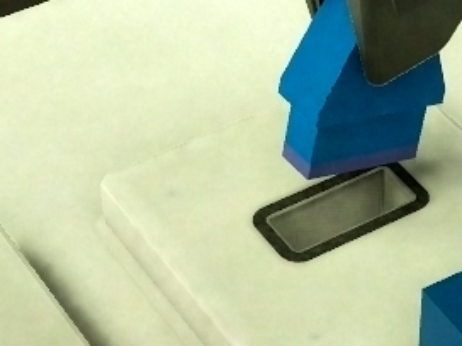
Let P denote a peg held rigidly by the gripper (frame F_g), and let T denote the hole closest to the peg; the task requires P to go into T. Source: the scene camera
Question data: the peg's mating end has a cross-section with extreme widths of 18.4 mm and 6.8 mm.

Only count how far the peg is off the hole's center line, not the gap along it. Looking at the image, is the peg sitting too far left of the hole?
No

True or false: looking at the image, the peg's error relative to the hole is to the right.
True

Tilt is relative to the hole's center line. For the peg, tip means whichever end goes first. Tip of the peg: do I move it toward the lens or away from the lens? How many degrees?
Away from the lens, 11°

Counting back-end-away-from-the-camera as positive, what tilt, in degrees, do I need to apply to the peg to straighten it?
-11 degrees

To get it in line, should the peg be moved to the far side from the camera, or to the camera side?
To the camera side, 3.6 mm.

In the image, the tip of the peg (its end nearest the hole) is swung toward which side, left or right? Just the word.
left

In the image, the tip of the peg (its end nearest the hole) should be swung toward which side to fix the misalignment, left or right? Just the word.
right

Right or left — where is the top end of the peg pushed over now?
It is pushed over to the right.
